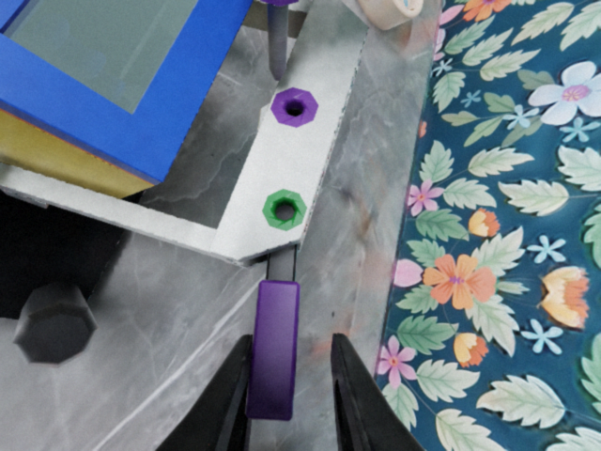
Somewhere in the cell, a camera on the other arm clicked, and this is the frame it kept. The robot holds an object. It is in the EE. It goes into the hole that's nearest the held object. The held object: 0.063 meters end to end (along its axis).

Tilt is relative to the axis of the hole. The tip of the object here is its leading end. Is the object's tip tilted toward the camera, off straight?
Yes.
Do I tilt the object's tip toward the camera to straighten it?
No.
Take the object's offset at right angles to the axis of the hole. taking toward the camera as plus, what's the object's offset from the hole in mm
-7 mm
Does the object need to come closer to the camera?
Yes.
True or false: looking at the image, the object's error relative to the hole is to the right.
False
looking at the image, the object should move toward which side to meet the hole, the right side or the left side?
the right side
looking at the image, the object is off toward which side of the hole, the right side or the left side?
the left side
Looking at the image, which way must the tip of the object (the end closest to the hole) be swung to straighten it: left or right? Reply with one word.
right
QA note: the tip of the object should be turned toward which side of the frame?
Right
